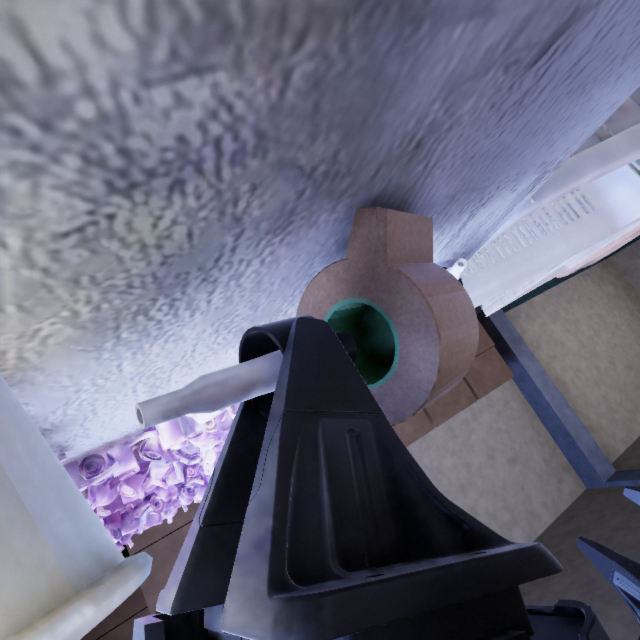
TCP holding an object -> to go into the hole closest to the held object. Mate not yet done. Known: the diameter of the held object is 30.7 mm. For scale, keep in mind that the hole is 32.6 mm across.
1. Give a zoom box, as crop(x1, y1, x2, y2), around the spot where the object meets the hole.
crop(130, 140, 500, 510)
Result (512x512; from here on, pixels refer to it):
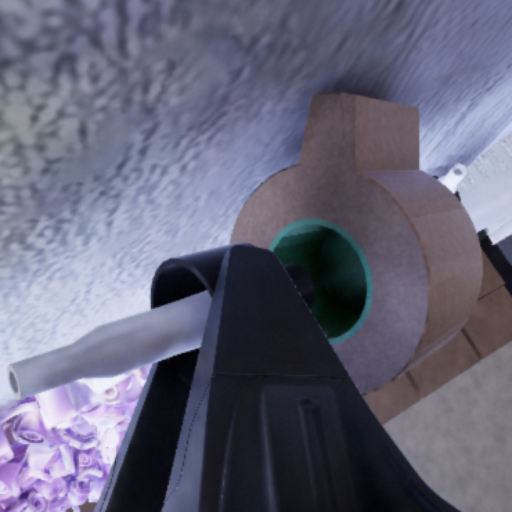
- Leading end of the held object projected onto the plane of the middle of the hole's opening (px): [314, 282]
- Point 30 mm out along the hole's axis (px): [244, 304]
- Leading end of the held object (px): [296, 287]
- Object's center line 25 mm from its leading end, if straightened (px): [233, 307]
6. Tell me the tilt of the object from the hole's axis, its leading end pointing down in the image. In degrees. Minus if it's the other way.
-1
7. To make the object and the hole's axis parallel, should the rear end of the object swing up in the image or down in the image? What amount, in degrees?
1° up
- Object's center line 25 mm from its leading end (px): [221, 312]
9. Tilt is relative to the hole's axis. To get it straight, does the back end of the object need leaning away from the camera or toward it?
Toward the camera
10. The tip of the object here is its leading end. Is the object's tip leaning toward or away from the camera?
It's leaning toward the camera.
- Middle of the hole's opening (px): [314, 282]
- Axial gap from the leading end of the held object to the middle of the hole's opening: 8.9 mm
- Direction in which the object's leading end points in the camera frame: [0.74, -0.19, 0.64]
